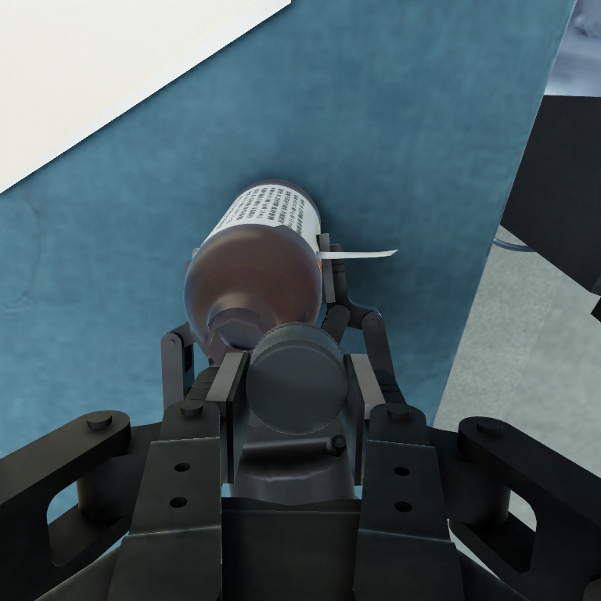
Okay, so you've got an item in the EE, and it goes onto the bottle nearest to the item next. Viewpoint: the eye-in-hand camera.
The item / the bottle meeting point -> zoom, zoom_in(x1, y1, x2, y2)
zoom_in(100, 140, 460, 500)
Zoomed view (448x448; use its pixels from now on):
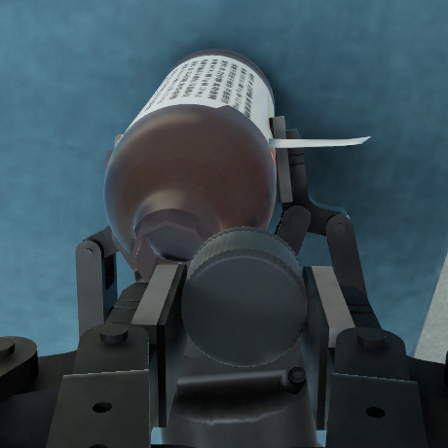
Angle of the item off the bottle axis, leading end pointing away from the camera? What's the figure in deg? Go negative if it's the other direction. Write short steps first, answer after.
Leading end at [245, 281]
10 mm back along its center line: [244, 296]
If it were straight, that would be at [243, 302]
The difference has a component of 5.7 px towards the camera
At about 3.54 px/mm, that's 5.7 / 3.54 = 1.6 mm
Its rear end leans asin(1.6 / 10) = 9° that way, so its leading end points away from the camera
=> 9
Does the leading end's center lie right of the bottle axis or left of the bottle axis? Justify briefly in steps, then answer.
Leading end at [245, 281], bottle at [170, 256]
Gap along the axis ≈ 28.0 mm
Pushed straight on, it lands at [248, 233]
Its miss has a component of 72.1 px right
Scale that way ≈ 3.32 px/mm
Offset = 72.1 / 3.32 = 21.7 mm
=> Right
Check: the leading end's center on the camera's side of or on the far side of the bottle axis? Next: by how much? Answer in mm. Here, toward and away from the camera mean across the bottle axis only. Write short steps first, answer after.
Leading end at [245, 281], bottle at [170, 256]
Gap along the axis ≈ 28.0 mm
Pushed straight on, it lands at [248, 233]
Its miss has a component of 37.1 px towards the camera
Scale that way ≈ 2.94 px/mm
Offset = 37.1 / 2.94 = 12.6 mm
=> Camera's side, 12.6 mm
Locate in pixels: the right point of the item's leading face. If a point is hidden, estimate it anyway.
[302, 292]
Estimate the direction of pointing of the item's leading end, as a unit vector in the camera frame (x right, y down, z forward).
[0.01, -0.24, 0.97]
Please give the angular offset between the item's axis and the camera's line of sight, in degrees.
21 degrees
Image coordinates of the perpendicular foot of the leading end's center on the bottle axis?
[155, 307]
